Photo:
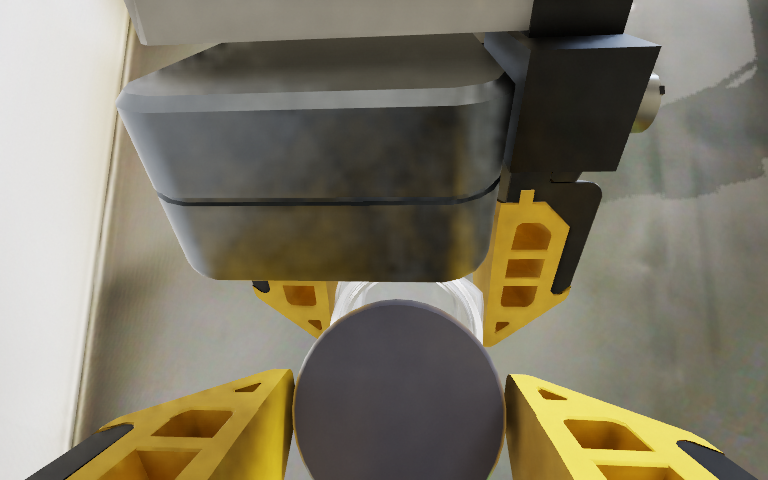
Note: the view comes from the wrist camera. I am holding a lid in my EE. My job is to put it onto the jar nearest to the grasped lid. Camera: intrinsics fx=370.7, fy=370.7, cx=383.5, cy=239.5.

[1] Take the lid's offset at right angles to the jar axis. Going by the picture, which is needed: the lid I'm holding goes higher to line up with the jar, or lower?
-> higher

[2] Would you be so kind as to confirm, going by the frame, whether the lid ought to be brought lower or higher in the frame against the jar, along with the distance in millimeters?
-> Higher, 15.1 mm

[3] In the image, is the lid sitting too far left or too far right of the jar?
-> Left

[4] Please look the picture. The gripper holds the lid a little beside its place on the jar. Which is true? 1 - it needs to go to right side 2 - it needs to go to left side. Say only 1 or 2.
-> 1

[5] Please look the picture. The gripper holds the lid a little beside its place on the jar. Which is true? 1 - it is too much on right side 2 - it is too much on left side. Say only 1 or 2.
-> 2

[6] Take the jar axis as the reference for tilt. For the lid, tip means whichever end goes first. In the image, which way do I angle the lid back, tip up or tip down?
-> Tip up
